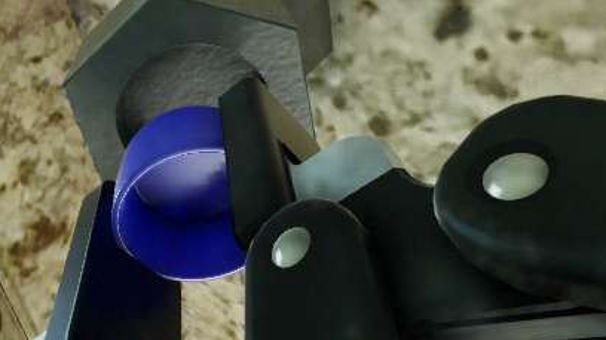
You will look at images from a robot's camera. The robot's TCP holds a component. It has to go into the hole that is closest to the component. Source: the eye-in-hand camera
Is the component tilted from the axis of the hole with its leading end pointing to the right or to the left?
Left
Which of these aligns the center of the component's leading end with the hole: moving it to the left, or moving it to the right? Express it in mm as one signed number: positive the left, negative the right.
-0.2
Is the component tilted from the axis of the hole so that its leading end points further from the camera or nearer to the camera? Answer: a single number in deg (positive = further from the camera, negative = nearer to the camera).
-4
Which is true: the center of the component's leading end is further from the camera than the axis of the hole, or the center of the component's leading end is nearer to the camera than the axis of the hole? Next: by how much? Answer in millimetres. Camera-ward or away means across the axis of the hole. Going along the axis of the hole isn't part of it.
Further, 0.1 mm
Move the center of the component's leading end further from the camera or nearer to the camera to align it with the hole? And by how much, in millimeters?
Nearer, 0.1 mm
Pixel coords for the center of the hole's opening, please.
(194, 118)
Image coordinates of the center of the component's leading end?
(195, 164)
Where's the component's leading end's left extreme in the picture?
(121, 170)
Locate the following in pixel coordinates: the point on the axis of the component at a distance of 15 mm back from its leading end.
(202, 221)
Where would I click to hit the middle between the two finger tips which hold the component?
(200, 171)
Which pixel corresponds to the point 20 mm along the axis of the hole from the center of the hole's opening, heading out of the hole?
(196, 171)
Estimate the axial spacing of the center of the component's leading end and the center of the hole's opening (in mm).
17.6 mm
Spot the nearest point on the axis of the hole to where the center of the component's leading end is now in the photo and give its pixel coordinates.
(196, 164)
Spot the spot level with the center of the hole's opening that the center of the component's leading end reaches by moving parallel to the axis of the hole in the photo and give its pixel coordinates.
(193, 119)
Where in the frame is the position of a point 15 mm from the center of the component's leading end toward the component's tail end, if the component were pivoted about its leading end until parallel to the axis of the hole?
(197, 217)
